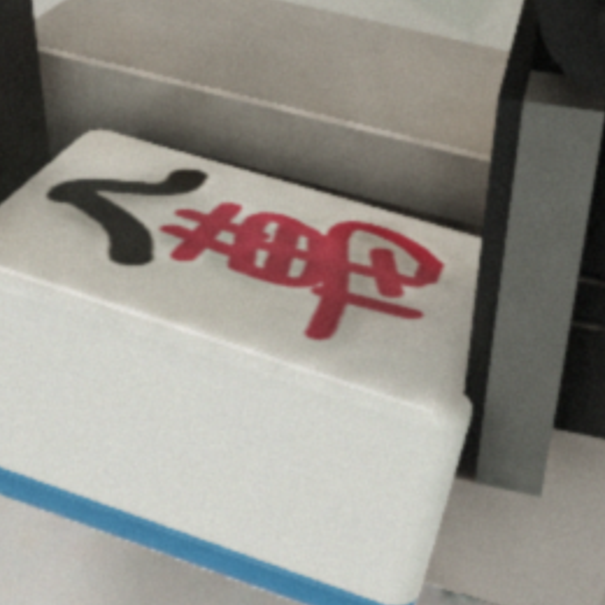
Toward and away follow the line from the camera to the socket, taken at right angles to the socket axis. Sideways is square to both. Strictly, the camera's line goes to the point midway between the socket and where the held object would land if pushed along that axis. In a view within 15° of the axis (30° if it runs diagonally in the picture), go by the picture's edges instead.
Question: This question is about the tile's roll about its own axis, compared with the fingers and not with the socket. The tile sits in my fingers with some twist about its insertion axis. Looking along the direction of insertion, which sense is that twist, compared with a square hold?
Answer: Clockwise
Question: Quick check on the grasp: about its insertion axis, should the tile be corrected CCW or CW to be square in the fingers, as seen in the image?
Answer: CCW
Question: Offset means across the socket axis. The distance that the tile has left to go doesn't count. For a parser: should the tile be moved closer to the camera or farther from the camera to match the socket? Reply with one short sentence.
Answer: It should be moved farther from the camera.
